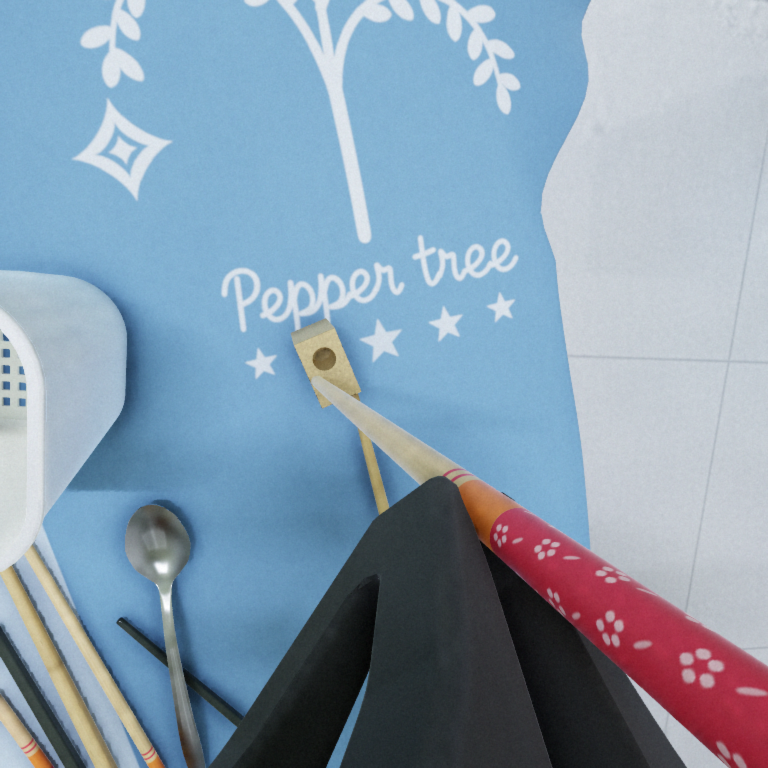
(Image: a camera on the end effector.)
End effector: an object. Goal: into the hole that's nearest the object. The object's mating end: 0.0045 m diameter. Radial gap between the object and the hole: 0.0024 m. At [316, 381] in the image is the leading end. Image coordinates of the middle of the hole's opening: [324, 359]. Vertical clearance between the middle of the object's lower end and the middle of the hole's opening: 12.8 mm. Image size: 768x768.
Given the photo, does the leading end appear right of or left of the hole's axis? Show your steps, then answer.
Leading end at [316, 381], hole at [324, 359]
Gap along the axis ≈ 12.8 mm
Pushed straight in, it lands at [314, 374]
Its miss has a component of 10.3 px left
Scale that way ≈ 2.58 px/mm
Offset = 10.3 / 2.58 = 4.0 mm
Answer: Left
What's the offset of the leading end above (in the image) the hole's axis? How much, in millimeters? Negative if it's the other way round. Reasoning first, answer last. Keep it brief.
Leading end at [316, 381], hole at [324, 359]
Gap along the axis ≈ 12.8 mm
Pushed straight in, it lands at [314, 374]
Its miss has a component of 15.3 px down in the image
Scale that way ≈ 2.53 px/mm
Offset = 15.3 / 2.53 = 6.0 mm
Answer: -6.0
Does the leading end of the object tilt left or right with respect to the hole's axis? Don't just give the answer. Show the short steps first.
Leading end at [316, 381]
50 mm back along its center line: [339, 398]
If it were straight, that would be at [329, 415]
The difference has a component of 10.3 px right
At about 3.47 px/mm, that's 10.3 / 3.47 = 3.0 mm
Its rear end leans asin(3.0 / 50) = 3° that way, so its leading end points left
Answer: Left
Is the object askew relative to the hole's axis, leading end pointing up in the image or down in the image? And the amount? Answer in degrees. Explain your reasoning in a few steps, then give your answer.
Leading end at [316, 381]
50 mm back along its center line: [339, 398]
If it were straight, that would be at [329, 415]
The difference has a component of 16.3 px up in the image
At about 3.37 px/mm, that's 16.3 / 3.37 = 4.8 mm
Its rear end leans asin(4.8 / 50) = 6° that way, so its leading end points down in the image
Answer: Down, 6°
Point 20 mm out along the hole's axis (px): [329, 368]
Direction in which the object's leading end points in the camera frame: [-0.24, -0.11, 0.97]
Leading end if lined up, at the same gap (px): [327, 364]
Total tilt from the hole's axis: 7°
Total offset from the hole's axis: 7.3 mm
